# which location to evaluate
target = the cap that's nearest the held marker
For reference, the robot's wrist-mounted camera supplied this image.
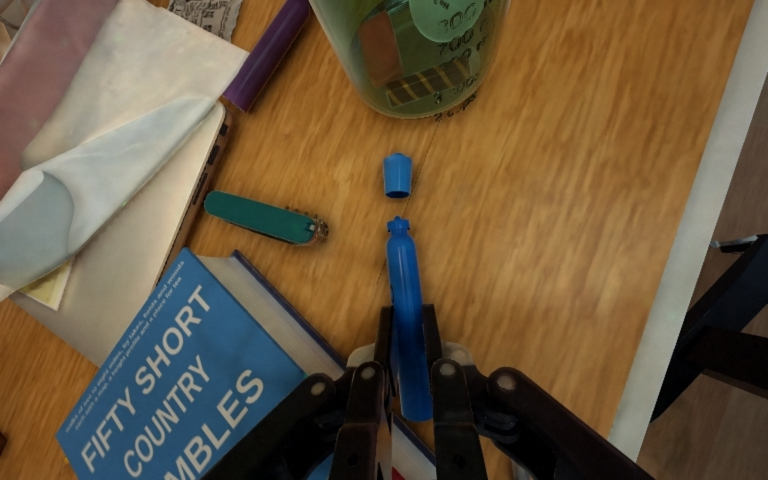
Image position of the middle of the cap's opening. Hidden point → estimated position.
(397, 194)
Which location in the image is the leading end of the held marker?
(397, 215)
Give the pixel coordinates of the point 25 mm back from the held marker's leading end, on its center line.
(402, 259)
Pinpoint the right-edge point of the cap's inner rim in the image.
(409, 194)
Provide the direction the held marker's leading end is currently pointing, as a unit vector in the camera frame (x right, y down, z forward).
[-0.11, -0.99, 0.11]
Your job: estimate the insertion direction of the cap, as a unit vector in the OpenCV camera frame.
[0.01, -0.99, 0.13]
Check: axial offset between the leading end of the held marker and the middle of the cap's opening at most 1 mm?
No
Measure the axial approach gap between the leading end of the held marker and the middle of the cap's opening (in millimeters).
14.8
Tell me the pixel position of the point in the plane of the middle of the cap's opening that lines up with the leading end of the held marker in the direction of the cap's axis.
(397, 190)
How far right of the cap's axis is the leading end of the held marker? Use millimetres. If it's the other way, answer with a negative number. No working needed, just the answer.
-0.1
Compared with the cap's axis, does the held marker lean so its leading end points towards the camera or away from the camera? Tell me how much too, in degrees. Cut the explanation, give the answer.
1° towards
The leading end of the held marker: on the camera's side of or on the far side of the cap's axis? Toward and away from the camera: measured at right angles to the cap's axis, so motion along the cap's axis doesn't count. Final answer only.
Camera's side
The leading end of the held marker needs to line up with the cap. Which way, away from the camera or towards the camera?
Away
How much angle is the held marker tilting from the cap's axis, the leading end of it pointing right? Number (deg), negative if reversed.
-7
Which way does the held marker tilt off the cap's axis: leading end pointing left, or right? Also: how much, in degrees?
7° left
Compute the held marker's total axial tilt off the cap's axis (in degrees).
7
